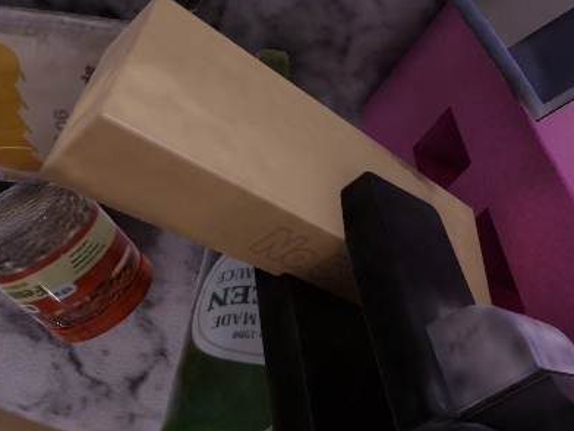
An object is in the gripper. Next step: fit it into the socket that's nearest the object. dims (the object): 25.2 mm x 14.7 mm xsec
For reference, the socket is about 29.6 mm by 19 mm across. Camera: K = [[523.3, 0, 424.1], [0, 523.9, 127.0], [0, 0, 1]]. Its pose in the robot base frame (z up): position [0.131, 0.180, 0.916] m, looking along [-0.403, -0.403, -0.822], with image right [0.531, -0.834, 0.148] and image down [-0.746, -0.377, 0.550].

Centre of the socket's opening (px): (475, 280)
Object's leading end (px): (455, 272)
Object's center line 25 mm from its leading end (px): (374, 226)
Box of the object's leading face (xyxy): [423, 208, 495, 342]
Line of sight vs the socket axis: 52°
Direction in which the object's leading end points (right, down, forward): [0.64, 0.50, 0.59]
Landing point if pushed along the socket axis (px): (475, 280)
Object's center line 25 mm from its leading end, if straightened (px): (358, 228)

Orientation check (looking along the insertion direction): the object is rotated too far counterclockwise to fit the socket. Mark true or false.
False

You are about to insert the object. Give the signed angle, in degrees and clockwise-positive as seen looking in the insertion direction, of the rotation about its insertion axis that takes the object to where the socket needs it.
-10°

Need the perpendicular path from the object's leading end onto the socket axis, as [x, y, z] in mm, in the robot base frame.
[0.1, 0.0, 0.1]

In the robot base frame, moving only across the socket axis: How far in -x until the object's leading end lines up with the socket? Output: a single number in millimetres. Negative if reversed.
-0.1

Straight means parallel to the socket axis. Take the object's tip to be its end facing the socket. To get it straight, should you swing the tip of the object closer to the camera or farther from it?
closer

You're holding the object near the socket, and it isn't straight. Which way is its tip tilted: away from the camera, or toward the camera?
away

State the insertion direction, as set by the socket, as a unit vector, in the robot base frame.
[-0.11, -0.99, 0.00]

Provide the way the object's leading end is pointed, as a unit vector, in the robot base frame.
[-0.27, -0.96, -0.12]

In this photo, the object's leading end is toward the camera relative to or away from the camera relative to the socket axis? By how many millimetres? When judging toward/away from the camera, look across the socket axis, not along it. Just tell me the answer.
Away, 0.1 mm

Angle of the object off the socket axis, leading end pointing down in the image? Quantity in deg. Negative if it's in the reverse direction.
3

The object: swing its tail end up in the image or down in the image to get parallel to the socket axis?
Down

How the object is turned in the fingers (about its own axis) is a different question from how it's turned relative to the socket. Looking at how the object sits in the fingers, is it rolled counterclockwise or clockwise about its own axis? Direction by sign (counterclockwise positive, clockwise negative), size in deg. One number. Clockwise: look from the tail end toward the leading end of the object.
-9
